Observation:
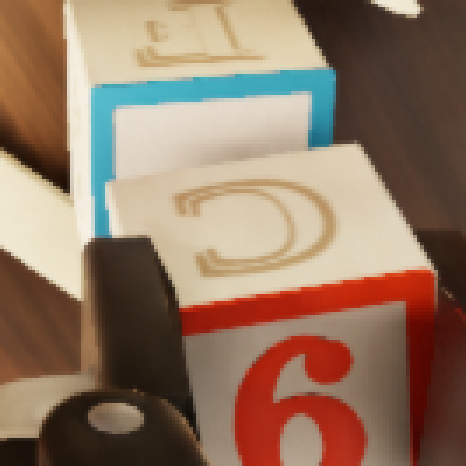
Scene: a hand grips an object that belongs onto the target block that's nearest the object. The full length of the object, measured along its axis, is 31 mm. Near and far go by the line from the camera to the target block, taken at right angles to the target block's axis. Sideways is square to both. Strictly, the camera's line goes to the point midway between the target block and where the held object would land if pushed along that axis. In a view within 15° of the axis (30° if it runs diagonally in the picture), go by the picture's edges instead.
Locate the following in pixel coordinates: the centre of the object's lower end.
[242, 273]
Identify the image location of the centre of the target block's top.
[209, 189]
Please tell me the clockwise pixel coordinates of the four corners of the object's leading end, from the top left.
[103, 179], [359, 138], [372, 362], [135, 397]
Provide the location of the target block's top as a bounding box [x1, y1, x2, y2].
[81, 68, 337, 301]
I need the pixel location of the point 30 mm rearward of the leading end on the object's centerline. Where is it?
[288, 420]
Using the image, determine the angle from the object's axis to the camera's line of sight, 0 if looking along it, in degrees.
31°
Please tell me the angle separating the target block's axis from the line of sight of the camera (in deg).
27°
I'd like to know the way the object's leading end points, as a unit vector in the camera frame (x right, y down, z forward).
[-0.03, -0.50, 0.86]
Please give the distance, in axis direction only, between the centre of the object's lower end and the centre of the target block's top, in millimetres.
10.5 mm
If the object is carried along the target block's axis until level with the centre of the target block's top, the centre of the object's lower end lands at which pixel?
[228, 232]
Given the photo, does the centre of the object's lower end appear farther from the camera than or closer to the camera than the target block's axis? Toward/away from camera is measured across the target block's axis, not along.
farther
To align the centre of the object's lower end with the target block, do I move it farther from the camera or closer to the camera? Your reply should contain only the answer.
closer
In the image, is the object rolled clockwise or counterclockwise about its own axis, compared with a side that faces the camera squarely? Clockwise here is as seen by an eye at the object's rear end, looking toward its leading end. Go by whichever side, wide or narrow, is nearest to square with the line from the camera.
clockwise
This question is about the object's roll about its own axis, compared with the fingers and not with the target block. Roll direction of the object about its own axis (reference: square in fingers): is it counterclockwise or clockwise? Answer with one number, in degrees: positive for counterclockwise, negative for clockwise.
9
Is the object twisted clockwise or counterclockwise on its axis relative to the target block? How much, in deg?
counterclockwise, 5°
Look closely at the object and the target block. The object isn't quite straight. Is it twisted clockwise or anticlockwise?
anticlockwise
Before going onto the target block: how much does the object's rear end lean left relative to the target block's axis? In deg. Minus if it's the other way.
1
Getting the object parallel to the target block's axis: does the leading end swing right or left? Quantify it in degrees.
left, 1°
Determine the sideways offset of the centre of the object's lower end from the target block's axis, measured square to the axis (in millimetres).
6.4 mm
